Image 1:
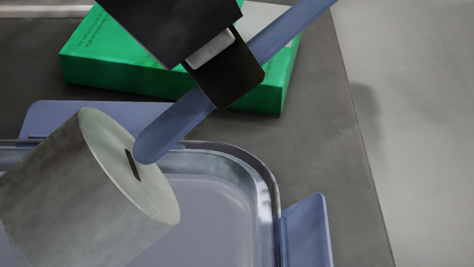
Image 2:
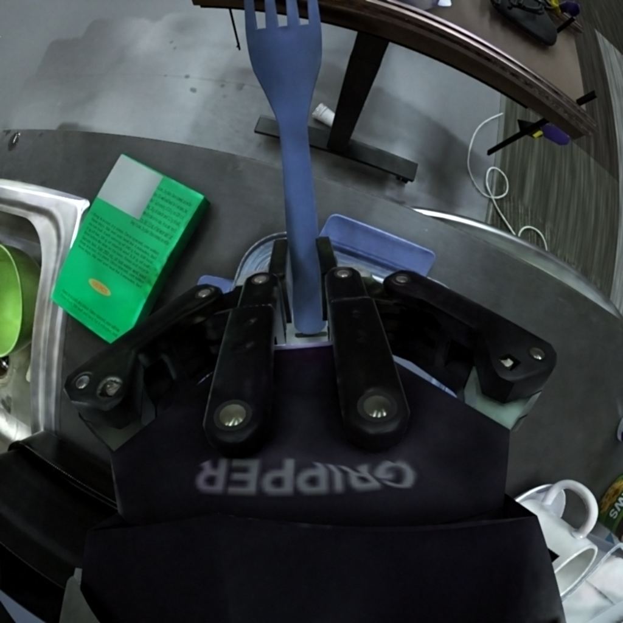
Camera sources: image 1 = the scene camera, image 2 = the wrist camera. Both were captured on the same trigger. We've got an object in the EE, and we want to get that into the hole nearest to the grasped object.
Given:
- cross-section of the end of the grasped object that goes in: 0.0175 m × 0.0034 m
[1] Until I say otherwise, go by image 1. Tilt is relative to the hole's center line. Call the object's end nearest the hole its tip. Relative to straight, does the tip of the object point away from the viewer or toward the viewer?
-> toward
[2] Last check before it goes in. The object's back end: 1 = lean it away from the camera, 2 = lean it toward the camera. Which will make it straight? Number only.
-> 2
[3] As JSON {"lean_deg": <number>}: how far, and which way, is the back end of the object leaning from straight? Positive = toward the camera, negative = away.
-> {"lean_deg": -3}
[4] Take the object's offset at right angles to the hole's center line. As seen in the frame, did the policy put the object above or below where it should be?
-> Above
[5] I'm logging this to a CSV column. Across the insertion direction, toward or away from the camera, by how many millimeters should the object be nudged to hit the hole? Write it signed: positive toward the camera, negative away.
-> -1
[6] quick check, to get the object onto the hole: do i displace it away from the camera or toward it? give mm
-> away from the camera, 1 mm
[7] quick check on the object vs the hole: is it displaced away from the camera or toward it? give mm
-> toward the camera, 1 mm
